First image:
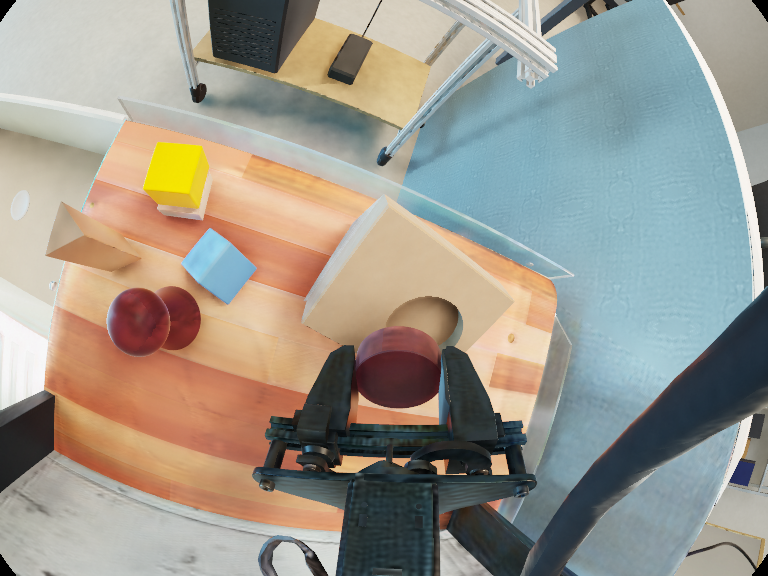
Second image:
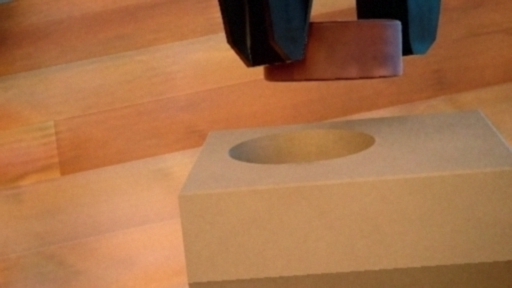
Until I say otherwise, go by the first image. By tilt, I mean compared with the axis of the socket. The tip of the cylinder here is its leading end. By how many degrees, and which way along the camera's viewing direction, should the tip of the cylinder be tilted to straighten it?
2.9° away from the camera
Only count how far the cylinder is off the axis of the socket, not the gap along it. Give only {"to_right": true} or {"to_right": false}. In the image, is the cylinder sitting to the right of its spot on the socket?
{"to_right": false}
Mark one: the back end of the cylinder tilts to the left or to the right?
left
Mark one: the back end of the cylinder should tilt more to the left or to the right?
right
